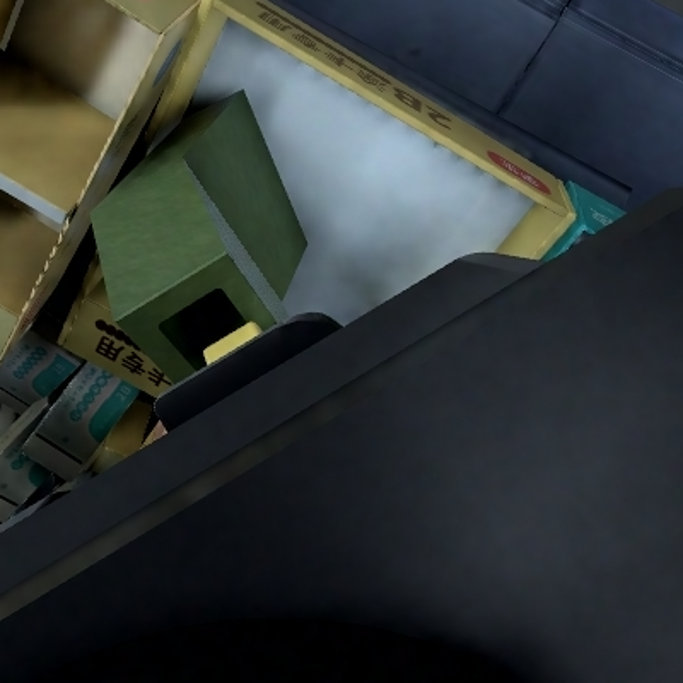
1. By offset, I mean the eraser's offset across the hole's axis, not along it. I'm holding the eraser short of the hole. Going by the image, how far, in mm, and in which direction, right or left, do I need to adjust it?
5.4 mm, left
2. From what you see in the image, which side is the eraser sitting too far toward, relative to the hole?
The right
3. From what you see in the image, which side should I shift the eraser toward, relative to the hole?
The left
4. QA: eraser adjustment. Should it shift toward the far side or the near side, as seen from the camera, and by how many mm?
Near side, 5.9 mm
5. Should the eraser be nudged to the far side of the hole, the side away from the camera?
No
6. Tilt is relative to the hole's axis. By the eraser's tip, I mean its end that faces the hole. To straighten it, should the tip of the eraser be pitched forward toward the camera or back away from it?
The tip should be pitched back away from the camera.
